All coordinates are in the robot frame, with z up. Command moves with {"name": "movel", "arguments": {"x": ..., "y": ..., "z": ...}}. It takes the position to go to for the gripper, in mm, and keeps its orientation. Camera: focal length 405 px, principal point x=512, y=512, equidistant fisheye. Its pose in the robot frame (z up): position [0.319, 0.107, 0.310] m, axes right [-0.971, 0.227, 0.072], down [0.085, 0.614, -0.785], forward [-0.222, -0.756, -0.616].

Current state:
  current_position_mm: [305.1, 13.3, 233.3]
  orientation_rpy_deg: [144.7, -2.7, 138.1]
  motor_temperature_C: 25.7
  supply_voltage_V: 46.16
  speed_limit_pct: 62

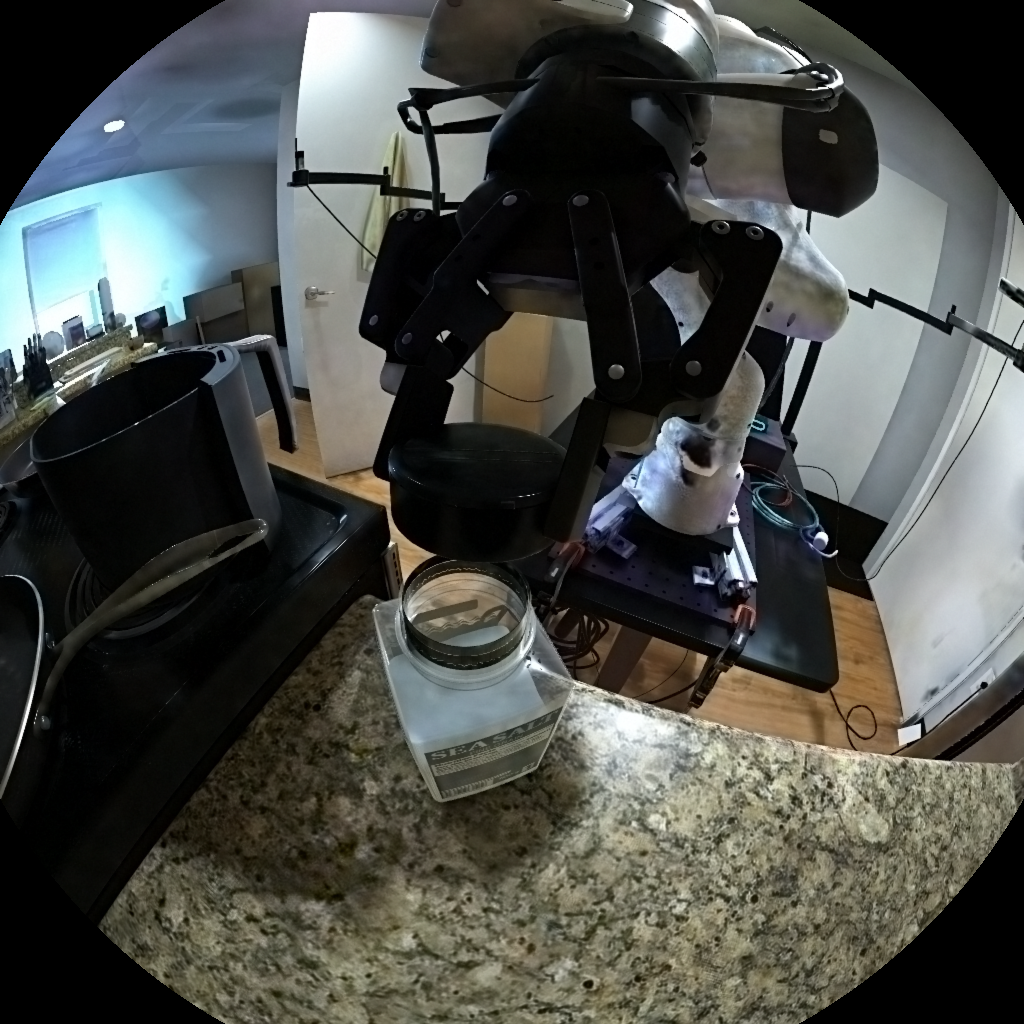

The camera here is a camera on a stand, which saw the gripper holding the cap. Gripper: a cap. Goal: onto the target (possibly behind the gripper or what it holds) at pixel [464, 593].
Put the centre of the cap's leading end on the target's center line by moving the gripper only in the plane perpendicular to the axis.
{"name": "movel", "arguments": {"x": 310.4, "y": 17.4, "z": 233.3}}
